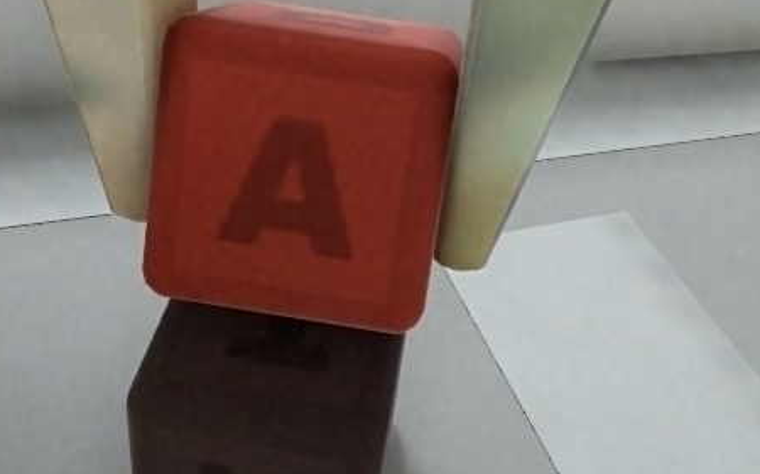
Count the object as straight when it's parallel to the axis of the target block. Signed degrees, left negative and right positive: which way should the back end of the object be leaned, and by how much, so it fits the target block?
-4°
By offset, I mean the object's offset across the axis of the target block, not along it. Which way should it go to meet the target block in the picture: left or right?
Left
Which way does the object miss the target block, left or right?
right
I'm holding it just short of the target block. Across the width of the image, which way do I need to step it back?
To the left.
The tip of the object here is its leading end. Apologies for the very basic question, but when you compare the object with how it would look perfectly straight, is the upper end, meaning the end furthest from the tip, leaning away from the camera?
Yes
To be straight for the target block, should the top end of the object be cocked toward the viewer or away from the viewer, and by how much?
Toward the viewer, 24°
